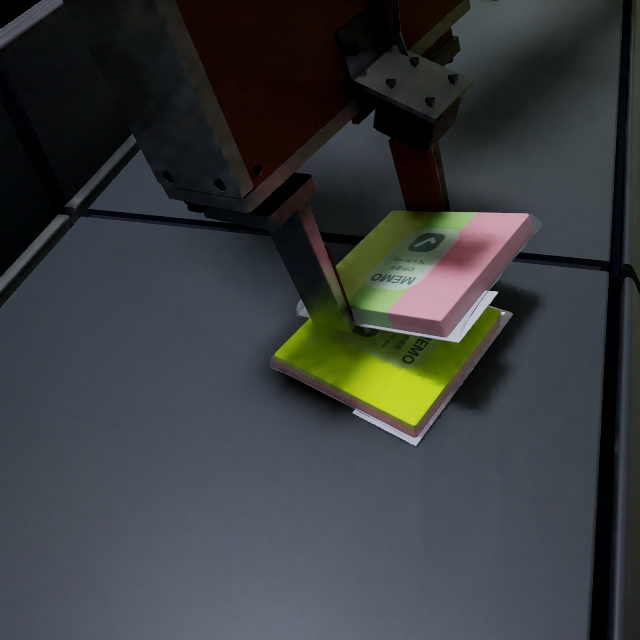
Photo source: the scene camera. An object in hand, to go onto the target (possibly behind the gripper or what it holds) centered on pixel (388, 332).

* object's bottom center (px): (418, 276)
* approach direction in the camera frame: [0.13, 0.70, 0.70]
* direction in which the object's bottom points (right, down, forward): [0.36, 0.78, 0.51]
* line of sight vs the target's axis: 43.8 degrees
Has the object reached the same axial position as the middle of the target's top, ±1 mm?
no
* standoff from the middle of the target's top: 21.1 mm
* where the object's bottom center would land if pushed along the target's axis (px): (419, 309)
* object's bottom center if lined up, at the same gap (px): (385, 300)
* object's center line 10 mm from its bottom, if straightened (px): (418, 259)
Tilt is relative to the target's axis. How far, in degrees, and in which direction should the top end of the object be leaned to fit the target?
14.4° to the right
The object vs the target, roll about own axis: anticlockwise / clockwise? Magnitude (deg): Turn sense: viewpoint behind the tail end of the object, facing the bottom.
0.3 degrees clockwise
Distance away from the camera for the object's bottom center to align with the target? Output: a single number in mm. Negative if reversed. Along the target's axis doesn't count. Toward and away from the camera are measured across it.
-14.6
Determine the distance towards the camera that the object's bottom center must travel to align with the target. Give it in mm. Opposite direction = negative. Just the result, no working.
+14.6
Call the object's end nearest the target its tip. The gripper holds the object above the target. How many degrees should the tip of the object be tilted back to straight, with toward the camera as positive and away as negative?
-10.3°
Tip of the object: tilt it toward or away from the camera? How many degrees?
Away, 10.3°
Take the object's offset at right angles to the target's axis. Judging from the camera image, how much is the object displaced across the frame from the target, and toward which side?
15.4 mm toward the right
